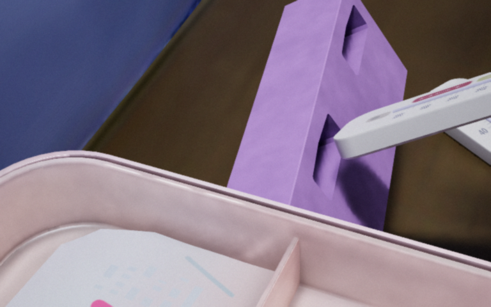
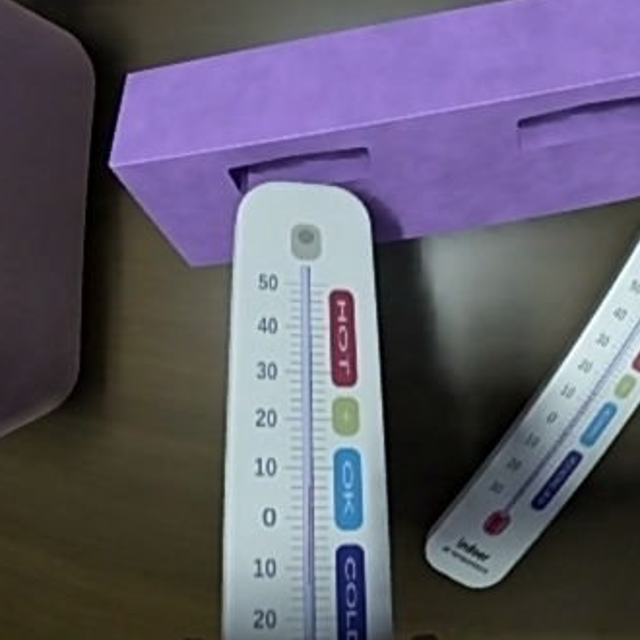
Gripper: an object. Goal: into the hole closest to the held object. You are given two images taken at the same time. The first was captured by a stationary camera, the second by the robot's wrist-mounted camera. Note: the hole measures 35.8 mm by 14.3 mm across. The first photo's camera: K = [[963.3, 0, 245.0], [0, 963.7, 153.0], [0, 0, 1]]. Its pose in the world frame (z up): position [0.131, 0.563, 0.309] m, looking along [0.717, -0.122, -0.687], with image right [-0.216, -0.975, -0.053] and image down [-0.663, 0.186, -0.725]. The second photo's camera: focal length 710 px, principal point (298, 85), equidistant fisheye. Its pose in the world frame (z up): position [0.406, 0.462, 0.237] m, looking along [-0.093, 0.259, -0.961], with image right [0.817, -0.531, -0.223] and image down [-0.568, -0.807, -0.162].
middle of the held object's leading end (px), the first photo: (343, 140)
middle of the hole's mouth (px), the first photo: (328, 155)
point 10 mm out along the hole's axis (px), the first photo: (352, 147)
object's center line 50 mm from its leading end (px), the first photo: (473, 99)
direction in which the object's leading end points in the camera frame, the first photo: [-0.82, 0.27, 0.51]
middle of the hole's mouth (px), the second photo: (301, 171)
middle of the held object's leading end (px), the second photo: (302, 191)
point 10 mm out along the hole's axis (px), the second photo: (301, 205)
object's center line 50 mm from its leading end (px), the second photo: (304, 394)
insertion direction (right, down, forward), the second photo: [0.00, -0.74, 0.67]
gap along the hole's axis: 8.2 mm
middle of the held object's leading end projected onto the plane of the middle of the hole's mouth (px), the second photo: (301, 163)
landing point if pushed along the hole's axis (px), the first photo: (324, 147)
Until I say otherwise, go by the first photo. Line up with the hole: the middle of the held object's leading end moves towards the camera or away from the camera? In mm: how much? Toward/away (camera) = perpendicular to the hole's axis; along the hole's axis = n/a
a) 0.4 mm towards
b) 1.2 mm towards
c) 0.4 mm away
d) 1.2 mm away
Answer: d
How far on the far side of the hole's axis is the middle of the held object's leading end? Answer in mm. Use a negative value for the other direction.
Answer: -1.2
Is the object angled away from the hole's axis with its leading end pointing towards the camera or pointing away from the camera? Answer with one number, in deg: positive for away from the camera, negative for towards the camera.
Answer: -1
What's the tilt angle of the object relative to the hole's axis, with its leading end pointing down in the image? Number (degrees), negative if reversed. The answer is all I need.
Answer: -1
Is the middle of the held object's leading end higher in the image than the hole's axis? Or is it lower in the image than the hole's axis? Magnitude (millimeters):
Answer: higher, 3.3 mm
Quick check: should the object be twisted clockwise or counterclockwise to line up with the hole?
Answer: counterclockwise
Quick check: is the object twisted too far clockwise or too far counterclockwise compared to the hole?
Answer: clockwise
